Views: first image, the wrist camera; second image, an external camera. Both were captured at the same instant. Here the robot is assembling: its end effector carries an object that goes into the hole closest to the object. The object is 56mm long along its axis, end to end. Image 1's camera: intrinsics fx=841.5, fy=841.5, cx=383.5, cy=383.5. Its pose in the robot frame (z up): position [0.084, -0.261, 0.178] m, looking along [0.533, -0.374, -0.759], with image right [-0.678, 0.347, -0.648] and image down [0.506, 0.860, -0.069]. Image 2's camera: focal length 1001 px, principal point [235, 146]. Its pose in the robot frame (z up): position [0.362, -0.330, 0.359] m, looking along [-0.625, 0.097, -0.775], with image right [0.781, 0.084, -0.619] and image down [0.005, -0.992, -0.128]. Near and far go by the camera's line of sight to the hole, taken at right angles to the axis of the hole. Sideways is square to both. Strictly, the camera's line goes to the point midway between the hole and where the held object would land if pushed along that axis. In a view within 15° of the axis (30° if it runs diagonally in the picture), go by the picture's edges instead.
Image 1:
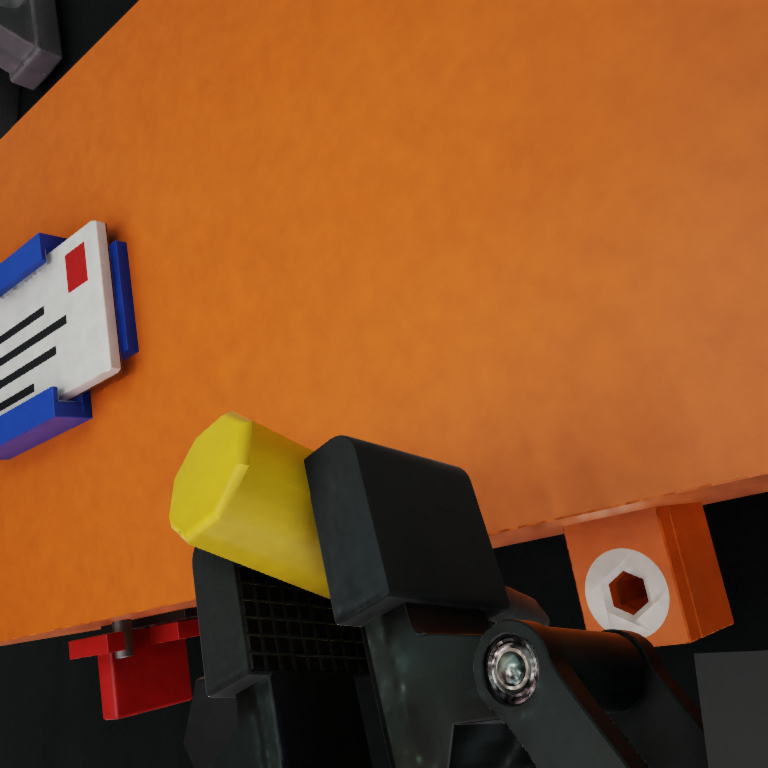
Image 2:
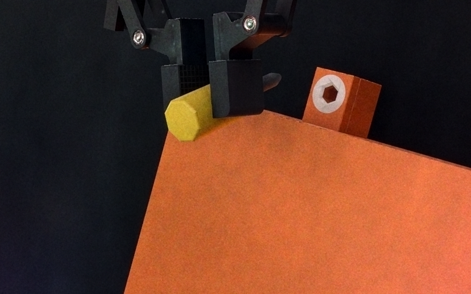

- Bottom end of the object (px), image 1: [544, 623]
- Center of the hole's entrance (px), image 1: [625, 593]
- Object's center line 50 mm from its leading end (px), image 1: [250, 492]
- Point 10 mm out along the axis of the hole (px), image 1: [598, 601]
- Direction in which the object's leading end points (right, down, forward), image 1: [0.73, 0.43, 0.52]
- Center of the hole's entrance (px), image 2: [328, 93]
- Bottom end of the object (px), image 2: [279, 76]
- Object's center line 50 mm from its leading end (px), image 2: [192, 116]
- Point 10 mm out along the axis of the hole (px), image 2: [314, 89]
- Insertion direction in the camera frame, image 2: [0.62, 0.13, 0.77]
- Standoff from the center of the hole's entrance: 30.6 mm
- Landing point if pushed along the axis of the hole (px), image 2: [325, 91]
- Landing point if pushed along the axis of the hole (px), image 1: [636, 596]

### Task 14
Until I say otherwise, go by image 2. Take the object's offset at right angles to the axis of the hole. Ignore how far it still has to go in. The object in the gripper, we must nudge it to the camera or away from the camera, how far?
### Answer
To the camera, 1.8 mm.

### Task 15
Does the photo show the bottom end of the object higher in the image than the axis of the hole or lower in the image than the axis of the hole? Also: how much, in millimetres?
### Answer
Higher, 0.6 mm

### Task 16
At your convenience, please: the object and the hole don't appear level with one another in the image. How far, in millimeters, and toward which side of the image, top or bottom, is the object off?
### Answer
Toward the top, 0.6 mm
